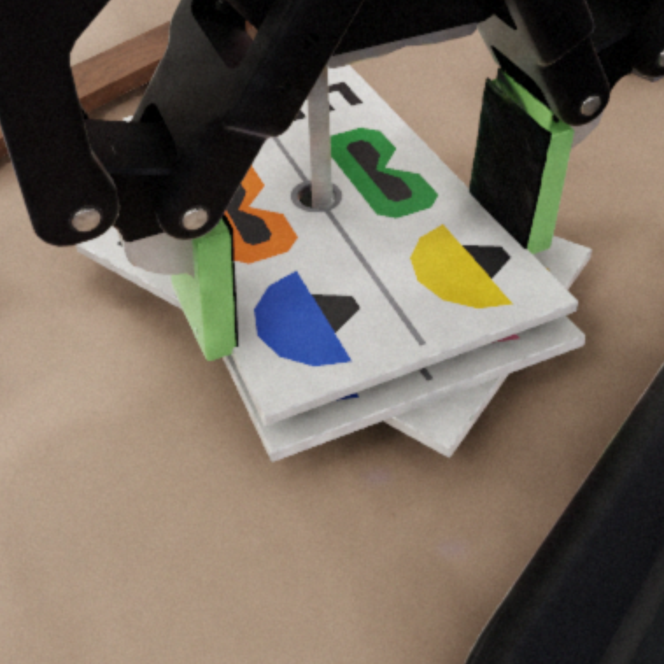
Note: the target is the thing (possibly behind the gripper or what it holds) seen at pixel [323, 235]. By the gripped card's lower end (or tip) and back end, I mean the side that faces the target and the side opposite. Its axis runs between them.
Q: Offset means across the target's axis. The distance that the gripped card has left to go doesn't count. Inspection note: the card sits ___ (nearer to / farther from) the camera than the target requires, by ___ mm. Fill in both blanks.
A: Farther from, 3.2 mm
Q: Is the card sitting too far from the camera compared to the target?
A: Yes
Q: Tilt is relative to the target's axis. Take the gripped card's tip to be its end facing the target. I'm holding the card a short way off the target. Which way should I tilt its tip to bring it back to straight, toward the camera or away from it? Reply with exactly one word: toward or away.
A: toward
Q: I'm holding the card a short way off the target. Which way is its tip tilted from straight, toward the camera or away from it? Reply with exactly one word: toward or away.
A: away
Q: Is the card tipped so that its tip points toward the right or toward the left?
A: Its tip points toward the left.
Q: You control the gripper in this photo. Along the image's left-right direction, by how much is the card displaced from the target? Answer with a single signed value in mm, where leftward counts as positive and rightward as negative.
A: +1.5 mm
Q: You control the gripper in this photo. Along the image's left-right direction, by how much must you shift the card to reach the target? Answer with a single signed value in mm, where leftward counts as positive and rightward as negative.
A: -1.5 mm
